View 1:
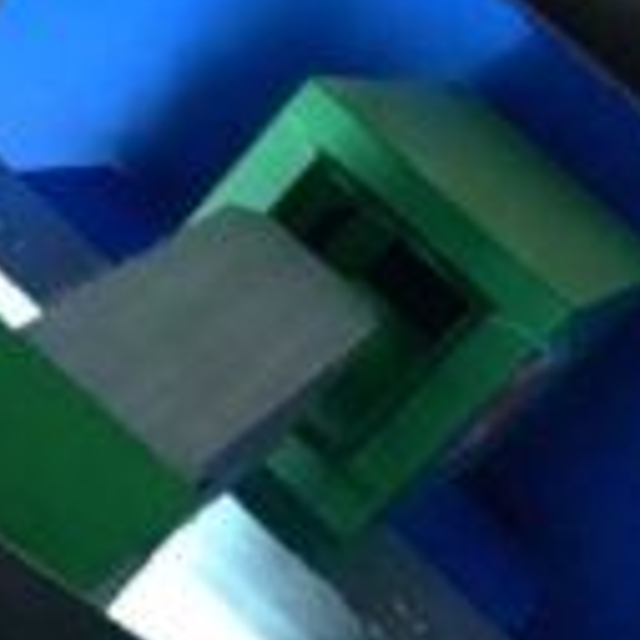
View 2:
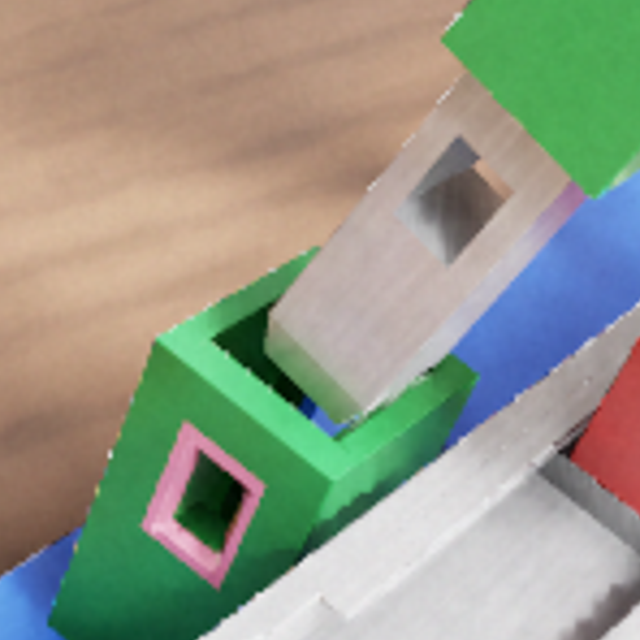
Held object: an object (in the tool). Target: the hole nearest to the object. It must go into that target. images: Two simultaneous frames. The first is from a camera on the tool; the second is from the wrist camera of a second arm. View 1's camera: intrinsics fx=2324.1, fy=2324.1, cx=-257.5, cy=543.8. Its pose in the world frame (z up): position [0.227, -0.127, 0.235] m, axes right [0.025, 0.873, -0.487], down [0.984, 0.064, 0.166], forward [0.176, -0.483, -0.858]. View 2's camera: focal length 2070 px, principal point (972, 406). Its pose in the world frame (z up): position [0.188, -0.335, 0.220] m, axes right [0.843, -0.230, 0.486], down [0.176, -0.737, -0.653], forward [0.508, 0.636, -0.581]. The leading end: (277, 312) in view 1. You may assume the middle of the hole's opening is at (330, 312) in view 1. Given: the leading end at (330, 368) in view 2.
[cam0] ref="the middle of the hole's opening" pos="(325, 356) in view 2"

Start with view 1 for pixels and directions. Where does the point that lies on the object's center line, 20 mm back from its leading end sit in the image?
(172, 386)
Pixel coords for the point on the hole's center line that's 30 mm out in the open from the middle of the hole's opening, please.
(203, 350)
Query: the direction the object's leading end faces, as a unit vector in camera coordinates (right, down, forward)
[0.54, -0.33, 0.77]
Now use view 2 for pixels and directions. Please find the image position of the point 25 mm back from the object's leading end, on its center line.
(451, 227)
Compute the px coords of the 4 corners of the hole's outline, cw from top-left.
(215, 340), (316, 279), (430, 371), (336, 437)
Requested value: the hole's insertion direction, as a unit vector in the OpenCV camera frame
[-0.49, 0.65, 0.58]
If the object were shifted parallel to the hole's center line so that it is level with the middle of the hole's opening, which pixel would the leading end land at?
(325, 379)
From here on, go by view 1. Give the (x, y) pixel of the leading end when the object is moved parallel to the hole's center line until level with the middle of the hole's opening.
(284, 310)
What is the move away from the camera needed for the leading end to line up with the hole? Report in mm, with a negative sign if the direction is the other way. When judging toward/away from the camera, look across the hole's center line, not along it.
-3
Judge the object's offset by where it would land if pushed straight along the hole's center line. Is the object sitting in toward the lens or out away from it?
out
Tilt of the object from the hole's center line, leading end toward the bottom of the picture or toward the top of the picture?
Up
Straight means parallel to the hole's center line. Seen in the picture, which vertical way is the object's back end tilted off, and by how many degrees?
Down, 8°
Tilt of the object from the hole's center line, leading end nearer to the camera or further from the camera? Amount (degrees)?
7° nearer
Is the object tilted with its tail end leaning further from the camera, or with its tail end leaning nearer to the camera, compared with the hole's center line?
Further
